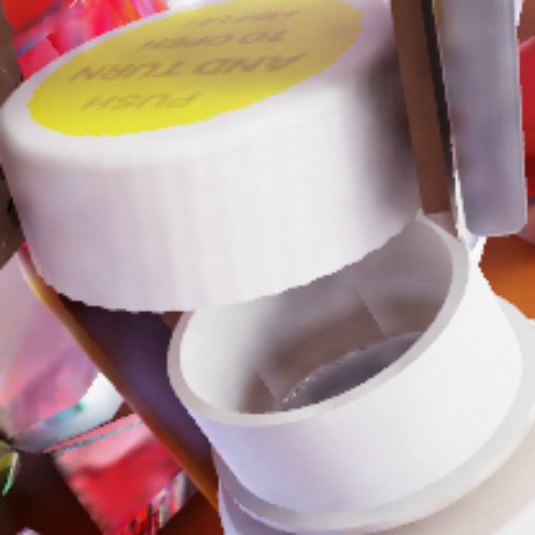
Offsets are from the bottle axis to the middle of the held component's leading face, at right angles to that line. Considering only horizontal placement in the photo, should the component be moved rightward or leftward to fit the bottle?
It should be moved rightward.
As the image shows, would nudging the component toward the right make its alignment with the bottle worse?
No
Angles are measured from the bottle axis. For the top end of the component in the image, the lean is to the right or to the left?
right
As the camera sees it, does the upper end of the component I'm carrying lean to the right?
Yes
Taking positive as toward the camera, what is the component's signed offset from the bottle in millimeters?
-1.0 mm
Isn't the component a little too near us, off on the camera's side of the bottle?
No
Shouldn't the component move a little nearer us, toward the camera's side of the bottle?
Yes
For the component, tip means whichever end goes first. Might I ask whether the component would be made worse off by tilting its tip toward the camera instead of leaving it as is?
Yes
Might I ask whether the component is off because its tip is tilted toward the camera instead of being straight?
Yes
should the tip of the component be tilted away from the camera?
yes
